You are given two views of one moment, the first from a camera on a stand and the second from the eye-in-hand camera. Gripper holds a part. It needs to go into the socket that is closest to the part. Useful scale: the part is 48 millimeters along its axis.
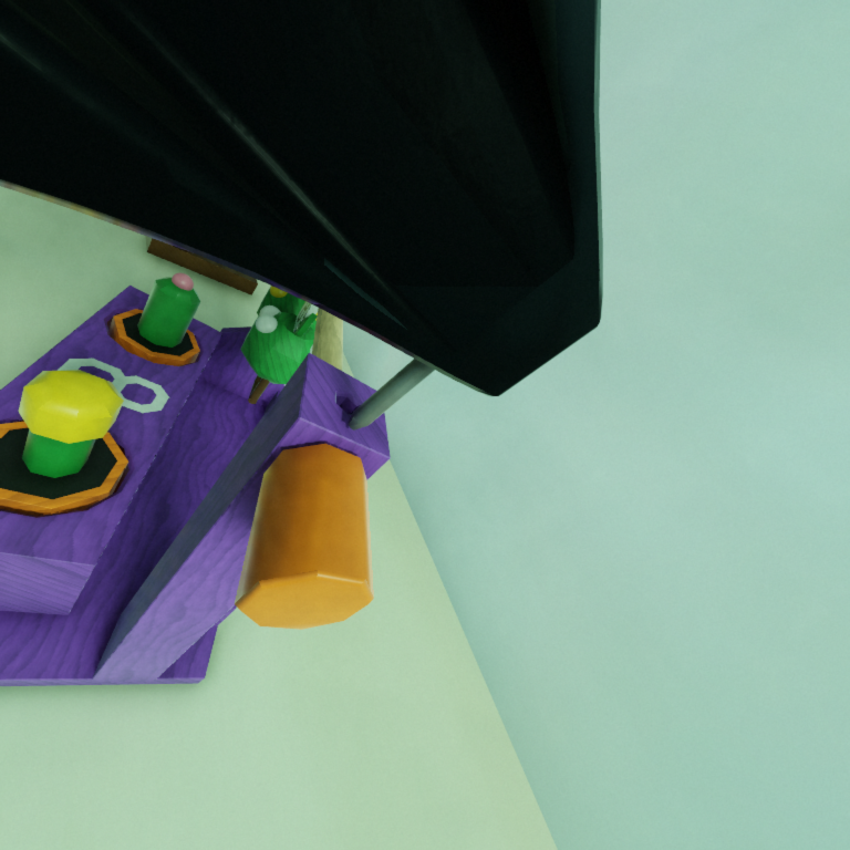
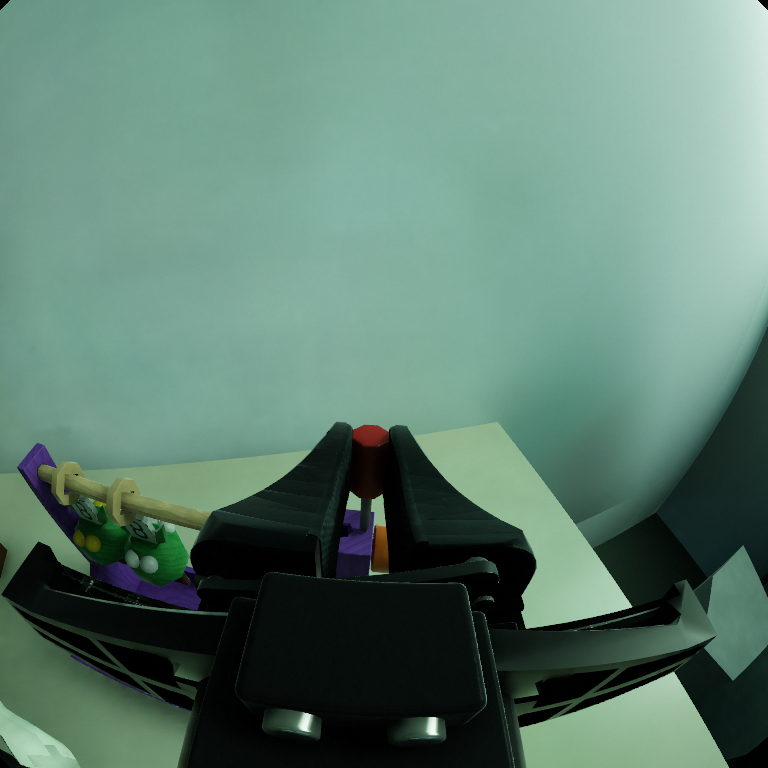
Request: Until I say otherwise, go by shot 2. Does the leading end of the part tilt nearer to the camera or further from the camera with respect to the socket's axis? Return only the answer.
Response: nearer
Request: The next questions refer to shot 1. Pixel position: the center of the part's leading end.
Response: x=351, y=426
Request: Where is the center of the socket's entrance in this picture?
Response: x=348, y=403
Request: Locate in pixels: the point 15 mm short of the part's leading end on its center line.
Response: x=402, y=383
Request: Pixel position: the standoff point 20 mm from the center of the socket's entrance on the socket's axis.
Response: x=403, y=340
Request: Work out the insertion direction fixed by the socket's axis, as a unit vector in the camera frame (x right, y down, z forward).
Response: [-0.66, 0.62, 0.43]
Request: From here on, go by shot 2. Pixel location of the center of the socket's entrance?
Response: x=343, y=529
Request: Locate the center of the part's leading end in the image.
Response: x=364, y=530
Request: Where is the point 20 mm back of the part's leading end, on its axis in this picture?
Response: x=366, y=496
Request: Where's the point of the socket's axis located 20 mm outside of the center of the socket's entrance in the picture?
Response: x=343, y=500
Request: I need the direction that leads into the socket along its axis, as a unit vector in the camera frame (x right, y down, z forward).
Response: [-0.09, 0.83, 0.56]
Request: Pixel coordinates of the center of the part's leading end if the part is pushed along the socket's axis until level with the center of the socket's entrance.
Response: x=364, y=531
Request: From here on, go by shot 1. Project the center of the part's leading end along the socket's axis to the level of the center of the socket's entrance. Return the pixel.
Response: x=349, y=428
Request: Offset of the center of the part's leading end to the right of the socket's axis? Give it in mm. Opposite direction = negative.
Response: +3.8
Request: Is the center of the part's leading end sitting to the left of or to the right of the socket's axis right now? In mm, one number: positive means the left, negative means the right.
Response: -3.8
